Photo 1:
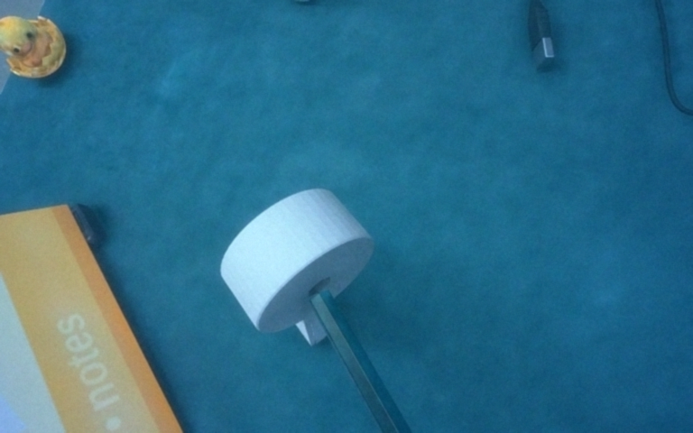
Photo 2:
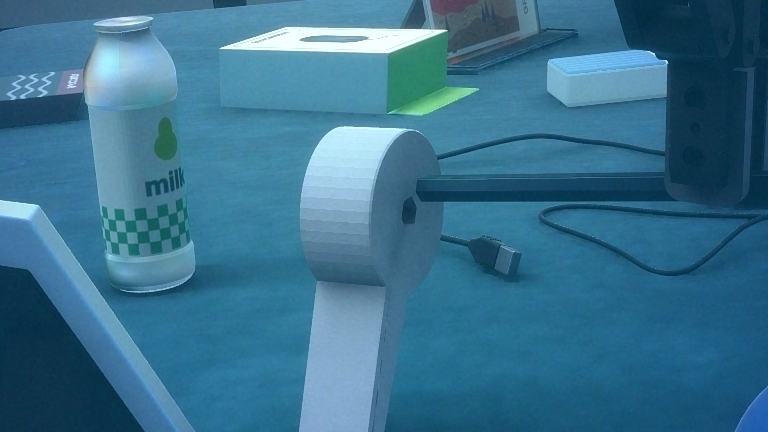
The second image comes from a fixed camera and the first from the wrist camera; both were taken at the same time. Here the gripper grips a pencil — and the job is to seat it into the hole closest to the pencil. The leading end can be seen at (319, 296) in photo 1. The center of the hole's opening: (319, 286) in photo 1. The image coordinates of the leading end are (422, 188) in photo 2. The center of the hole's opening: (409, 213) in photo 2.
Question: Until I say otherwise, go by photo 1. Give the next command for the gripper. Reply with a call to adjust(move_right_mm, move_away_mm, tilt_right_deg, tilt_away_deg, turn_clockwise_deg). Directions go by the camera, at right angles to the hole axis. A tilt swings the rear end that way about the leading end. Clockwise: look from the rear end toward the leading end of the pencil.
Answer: adjust(2.3, 7.9, 7, 3, 0)
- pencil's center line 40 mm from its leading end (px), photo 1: (381, 406)
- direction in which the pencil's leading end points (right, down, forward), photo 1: [-0.50, -0.75, 0.44]
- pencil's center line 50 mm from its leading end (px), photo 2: (567, 187)
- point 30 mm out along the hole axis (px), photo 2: (498, 218)
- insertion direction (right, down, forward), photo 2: [-0.89, -0.06, 0.45]
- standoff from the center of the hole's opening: 5 mm
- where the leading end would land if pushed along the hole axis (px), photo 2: (407, 187)
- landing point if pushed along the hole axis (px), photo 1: (310, 285)
